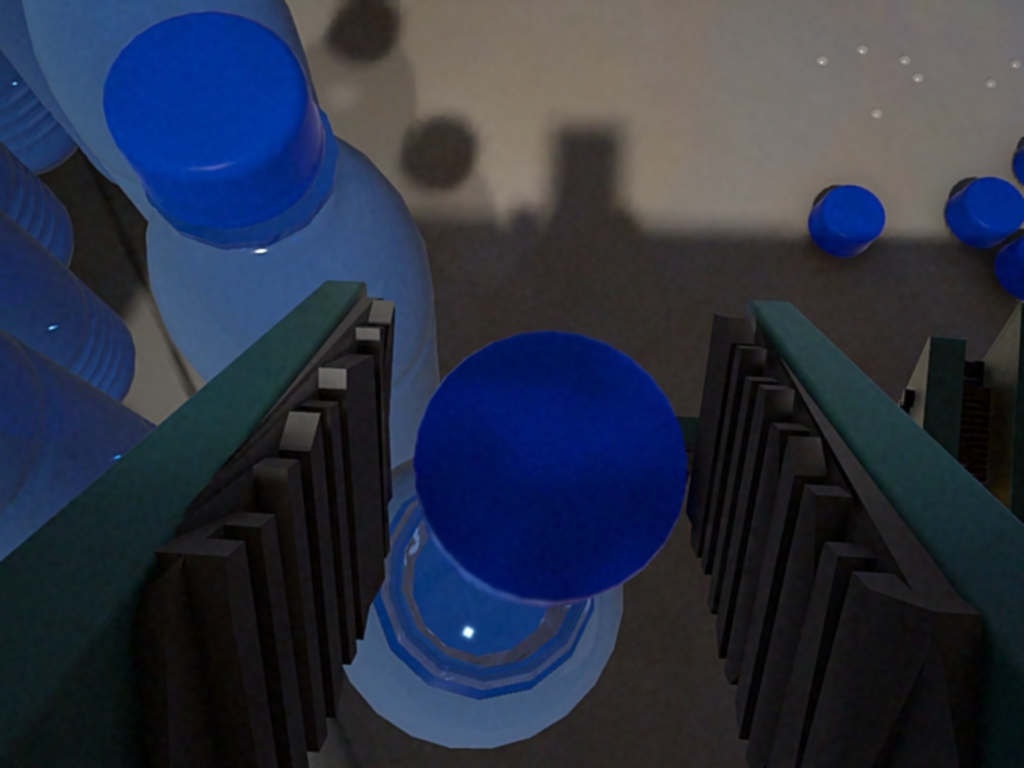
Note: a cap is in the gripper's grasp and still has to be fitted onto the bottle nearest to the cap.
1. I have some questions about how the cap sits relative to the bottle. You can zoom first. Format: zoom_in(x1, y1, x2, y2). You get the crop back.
zoom_in(280, 198, 850, 768)
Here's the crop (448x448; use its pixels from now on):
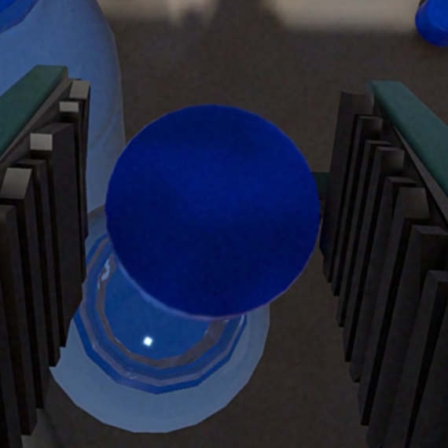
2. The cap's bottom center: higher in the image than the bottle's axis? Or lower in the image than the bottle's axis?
Higher
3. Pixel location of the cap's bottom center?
(205, 220)
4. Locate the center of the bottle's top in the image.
(165, 294)
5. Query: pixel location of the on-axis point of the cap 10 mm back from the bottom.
(212, 208)
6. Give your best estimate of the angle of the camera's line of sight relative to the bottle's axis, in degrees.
4
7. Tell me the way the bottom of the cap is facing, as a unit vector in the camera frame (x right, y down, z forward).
[-0.05, 0.29, 0.96]
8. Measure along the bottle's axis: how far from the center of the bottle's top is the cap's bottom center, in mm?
Can't tell exactly from nearly end-on: about 0 to 10 mm. A side view would settle it.
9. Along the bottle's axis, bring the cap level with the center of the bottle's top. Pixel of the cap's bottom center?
(201, 226)
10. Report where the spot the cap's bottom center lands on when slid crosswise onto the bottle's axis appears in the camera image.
(167, 292)
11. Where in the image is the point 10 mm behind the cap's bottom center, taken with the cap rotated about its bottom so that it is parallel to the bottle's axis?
(213, 207)
